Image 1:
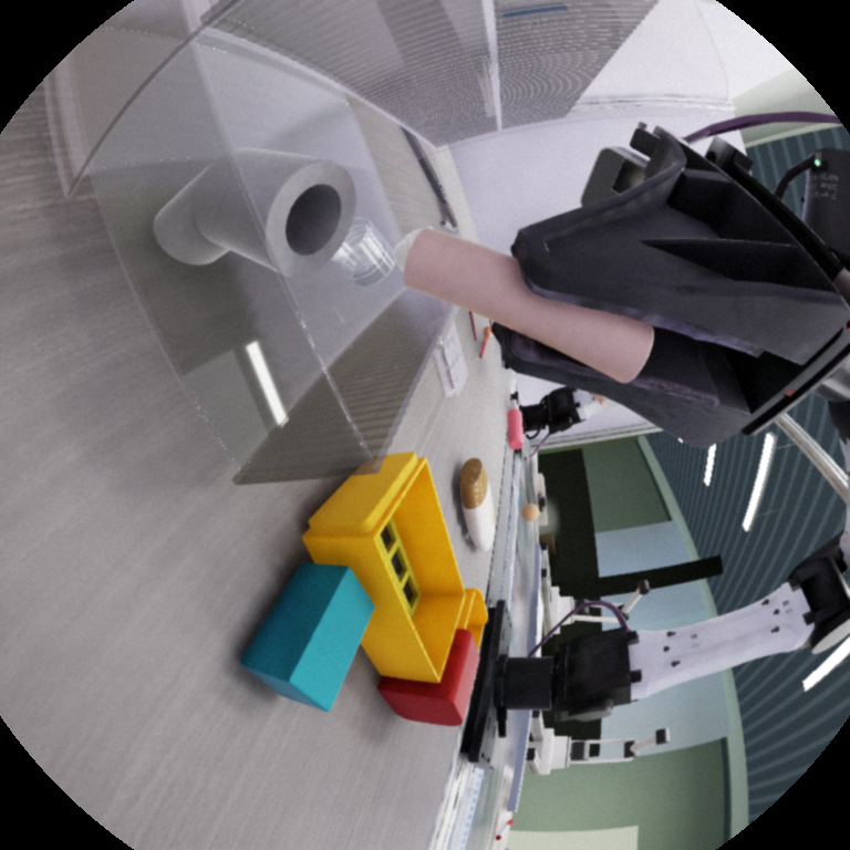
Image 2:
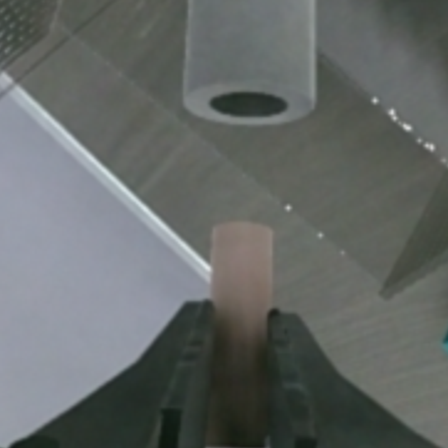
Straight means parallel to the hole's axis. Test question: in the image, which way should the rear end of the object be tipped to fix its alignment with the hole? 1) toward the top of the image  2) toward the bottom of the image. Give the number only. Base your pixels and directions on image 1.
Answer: 2
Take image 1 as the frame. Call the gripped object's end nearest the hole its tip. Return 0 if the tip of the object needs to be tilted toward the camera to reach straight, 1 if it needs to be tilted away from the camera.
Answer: 1
